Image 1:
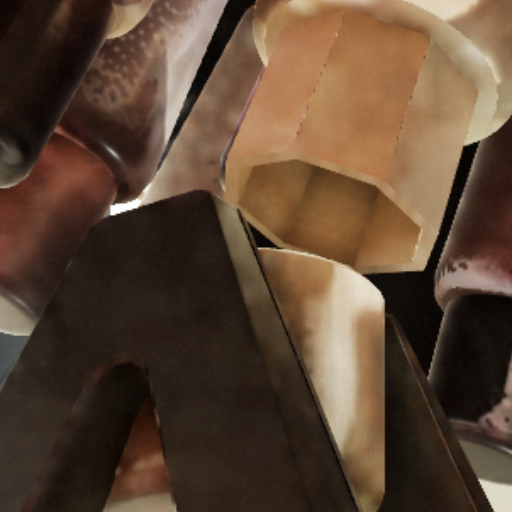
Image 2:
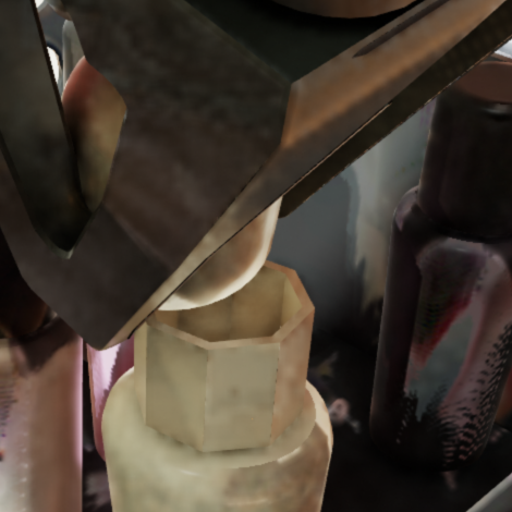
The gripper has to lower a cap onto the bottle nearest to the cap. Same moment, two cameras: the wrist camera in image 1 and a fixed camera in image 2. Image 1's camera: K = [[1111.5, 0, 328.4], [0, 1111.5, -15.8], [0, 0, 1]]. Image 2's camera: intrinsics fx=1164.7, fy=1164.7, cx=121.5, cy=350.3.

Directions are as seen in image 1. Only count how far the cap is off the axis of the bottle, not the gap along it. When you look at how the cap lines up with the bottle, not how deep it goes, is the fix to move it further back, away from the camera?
No
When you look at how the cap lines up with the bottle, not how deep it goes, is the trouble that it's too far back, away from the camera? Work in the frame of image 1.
Yes
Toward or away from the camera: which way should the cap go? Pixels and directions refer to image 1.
Toward the camera
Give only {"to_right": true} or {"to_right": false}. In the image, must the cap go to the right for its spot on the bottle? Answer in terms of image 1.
{"to_right": true}
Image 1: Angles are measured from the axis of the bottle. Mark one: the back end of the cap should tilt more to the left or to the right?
left
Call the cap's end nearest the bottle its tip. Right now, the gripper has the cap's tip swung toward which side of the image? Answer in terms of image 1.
Left
